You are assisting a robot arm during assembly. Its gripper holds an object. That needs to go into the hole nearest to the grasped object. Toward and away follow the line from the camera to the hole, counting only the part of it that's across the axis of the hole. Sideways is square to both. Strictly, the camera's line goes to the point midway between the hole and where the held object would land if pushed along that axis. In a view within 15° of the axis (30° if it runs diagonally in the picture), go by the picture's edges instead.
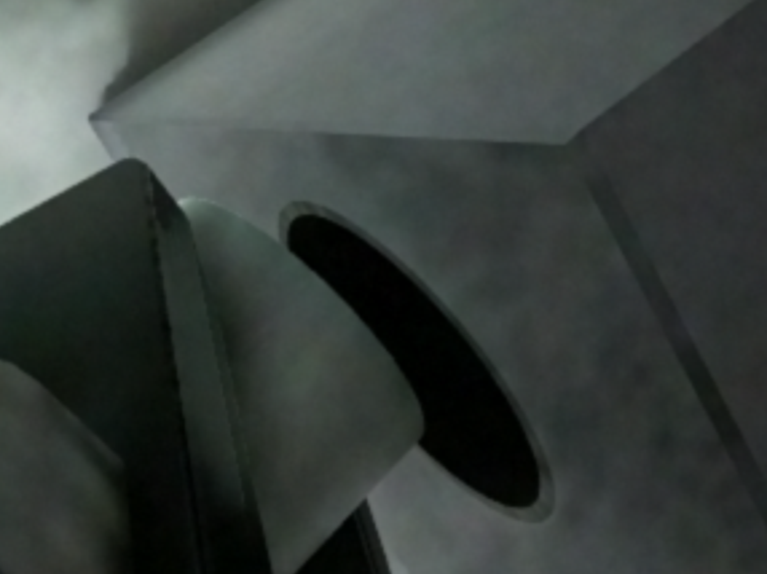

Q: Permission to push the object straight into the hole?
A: No. Swing the object's rear end 8.2° toward the top of the picture, pivoting on its leading end. Move the object 6.6 mm toward the bottom of the picture. Then slide it straight in.
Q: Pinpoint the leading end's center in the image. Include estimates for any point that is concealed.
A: [293, 317]
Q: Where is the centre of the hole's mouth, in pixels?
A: [401, 359]
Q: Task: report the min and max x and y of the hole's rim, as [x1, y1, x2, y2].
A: [287, 215, 540, 508]
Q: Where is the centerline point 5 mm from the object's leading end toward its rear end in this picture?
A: [244, 367]
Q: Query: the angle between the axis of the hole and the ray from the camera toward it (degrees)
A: 72.6°
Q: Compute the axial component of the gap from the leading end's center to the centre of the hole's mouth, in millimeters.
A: 4.3 mm
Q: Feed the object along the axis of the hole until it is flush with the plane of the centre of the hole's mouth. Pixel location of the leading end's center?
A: [340, 282]
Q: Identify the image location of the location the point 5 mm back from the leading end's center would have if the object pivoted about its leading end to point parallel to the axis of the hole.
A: [237, 359]
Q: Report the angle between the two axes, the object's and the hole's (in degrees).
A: 8.2°
